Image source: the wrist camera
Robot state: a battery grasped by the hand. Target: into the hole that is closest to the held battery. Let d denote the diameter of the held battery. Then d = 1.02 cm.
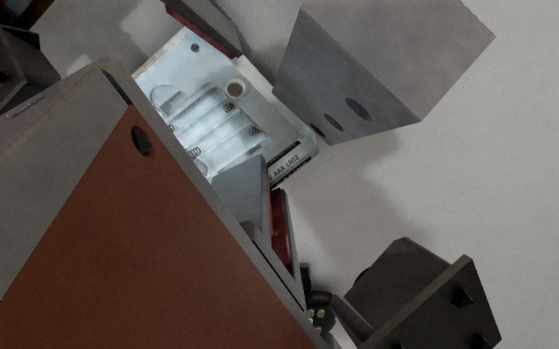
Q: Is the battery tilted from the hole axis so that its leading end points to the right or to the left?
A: Right

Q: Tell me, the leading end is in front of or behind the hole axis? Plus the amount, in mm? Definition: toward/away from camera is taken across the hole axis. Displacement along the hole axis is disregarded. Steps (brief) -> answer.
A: Leading end at (312, 143), hole at (333, 122)
Gap along the axis ≈ 12.3 mm
Pushed straight in, it lands at (332, 121)
Its miss has a component of 0.1 px toward the viewer
Scale that way ≈ 0.53 px/mm
Offset = 0.1 / 0.53 = 0.2 mm
Answer: In front, 0.2 mm

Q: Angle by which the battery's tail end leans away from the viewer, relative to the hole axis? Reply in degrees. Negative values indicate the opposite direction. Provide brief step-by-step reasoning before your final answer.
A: If it were straight, the battery would be seen about 82° from end-on
It's seen about 73° from end-on
Its tail end leans 82 - 73 = 9° toward the viewer, so its leading end points away from the viewer
Answer: -9
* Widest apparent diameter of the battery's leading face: 25 px
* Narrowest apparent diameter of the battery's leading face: 7 px
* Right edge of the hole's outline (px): (343, 131)
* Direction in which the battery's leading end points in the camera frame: [0.78, -0.60, 0.19]
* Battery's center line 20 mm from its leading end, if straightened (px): (280, 179)
